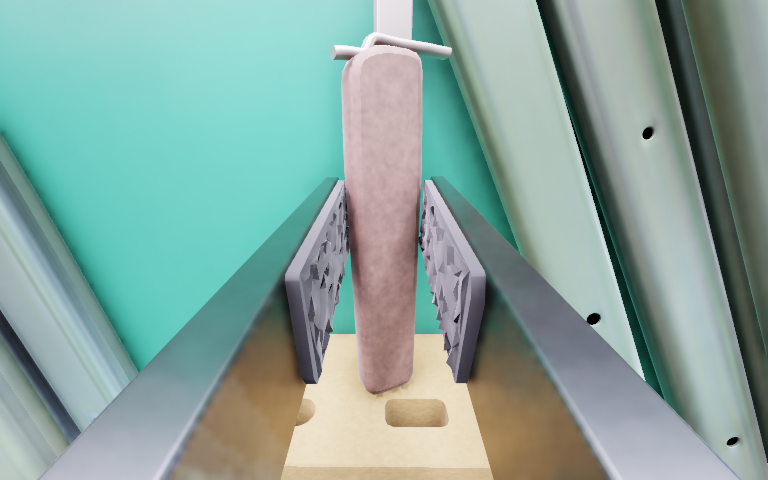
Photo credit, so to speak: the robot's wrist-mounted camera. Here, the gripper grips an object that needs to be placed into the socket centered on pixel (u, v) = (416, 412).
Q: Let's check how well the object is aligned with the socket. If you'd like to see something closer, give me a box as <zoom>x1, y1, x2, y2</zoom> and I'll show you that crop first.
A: <zoom>260, 190, 550, 480</zoom>
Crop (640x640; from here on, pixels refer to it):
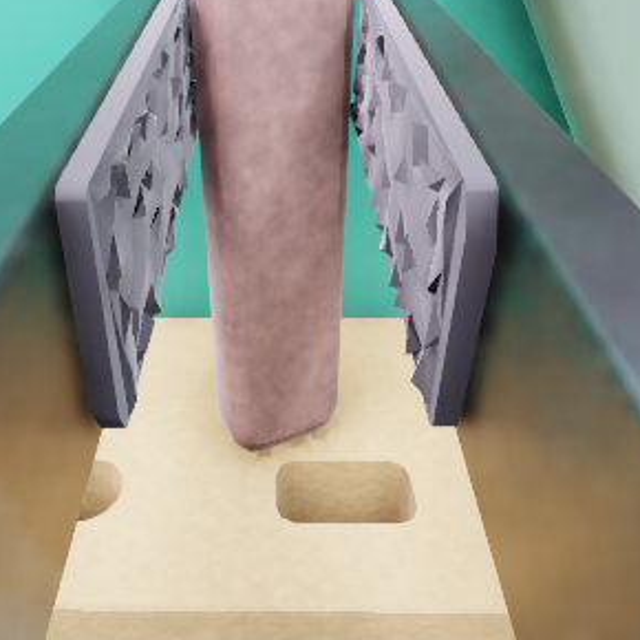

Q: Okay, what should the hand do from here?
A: Turn the object 26° clockwise, as seen from its tail end. Move the object 10.0 mm right and 11.5 mm toward the camera. Then push it straight in.

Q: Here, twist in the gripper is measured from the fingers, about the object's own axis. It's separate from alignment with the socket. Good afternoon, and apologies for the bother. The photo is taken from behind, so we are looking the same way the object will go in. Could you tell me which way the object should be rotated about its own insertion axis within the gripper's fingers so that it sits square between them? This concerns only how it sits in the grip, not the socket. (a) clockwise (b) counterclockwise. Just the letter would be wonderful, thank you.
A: a

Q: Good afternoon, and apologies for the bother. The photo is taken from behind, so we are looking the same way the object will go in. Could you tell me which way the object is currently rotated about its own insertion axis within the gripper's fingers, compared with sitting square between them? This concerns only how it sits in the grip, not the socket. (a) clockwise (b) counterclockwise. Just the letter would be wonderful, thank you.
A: b
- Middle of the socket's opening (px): x=344, y=490
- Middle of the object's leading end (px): x=278, y=426
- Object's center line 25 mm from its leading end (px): x=277, y=286
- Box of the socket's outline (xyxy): [275, 460, 416, 523]
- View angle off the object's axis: 49°
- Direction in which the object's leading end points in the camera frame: [0.01, 0.97, 0.25]
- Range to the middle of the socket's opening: 10.5 cm
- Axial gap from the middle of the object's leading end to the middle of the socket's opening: 0.3 mm
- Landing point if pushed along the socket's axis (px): x=278, y=428
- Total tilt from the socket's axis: 0°
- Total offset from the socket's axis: 15.2 mm
